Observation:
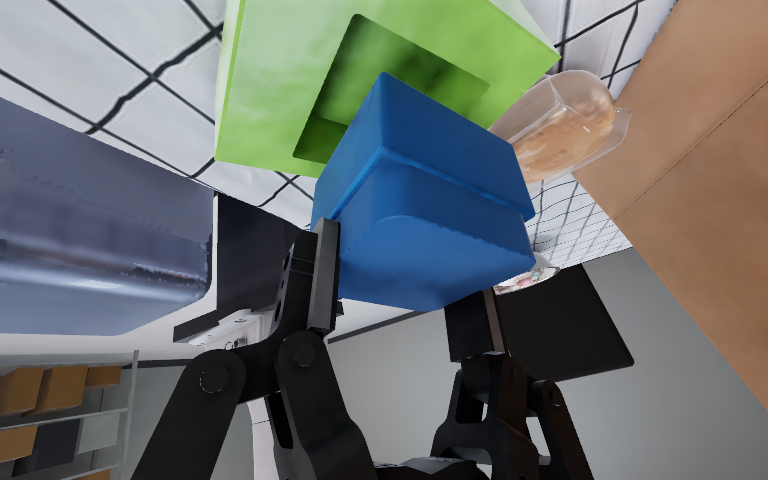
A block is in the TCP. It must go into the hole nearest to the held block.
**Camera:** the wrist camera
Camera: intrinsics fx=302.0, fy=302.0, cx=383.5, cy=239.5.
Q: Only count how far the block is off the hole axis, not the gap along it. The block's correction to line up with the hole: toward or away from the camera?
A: Toward
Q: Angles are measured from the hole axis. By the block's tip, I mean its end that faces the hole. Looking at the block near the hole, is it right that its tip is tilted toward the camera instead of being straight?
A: No
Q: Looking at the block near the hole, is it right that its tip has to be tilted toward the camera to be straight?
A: Yes
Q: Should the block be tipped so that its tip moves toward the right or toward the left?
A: Its tip should move toward the left.
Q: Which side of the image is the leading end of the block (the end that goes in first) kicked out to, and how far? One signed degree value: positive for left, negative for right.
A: -10°
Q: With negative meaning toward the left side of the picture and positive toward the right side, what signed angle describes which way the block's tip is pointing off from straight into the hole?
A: +10°
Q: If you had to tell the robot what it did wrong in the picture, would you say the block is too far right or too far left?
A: I'd say it's too far right.
